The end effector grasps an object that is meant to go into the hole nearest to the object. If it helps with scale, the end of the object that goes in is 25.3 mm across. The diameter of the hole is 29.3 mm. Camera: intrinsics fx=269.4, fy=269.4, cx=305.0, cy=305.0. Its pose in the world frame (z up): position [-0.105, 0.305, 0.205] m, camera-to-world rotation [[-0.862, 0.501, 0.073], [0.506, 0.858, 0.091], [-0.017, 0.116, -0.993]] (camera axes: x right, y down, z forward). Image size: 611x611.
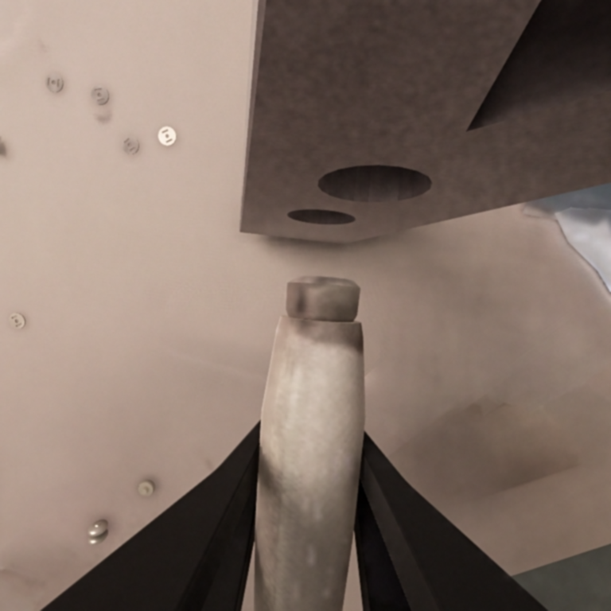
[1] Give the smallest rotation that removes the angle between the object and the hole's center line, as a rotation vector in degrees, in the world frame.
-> [-5, 3, 0]

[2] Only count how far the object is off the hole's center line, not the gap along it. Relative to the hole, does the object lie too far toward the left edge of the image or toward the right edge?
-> It lies too far toward the left edge.

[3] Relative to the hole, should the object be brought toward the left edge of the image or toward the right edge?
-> It should be brought toward the right edge.

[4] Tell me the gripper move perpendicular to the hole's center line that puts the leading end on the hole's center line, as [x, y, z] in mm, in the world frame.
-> [-8.7, 6.0, 6.6]

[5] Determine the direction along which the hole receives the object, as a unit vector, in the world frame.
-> [-0.57, -0.82, 0.00]

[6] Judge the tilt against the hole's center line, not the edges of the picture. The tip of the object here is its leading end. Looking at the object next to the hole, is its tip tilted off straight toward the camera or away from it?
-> Its tip is tilted off away from the camera.

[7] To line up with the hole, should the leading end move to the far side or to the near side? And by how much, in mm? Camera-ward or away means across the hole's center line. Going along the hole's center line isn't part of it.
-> near side, 5.3 mm

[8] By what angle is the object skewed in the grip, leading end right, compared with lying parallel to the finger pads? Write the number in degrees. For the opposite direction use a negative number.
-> +1

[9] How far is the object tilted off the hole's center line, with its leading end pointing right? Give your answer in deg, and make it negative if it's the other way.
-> -1
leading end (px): (323,279)
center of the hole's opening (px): (372,187)
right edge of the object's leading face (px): (359,281)
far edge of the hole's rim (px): (367,202)
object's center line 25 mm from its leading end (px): (317,361)
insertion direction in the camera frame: [0.08, -0.99, -0.12]
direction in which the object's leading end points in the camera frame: [0.08, -1.00, -0.02]
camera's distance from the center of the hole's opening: 8.1 cm
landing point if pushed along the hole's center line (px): (331,192)
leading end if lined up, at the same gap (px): (362,282)
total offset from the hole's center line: 12.4 mm
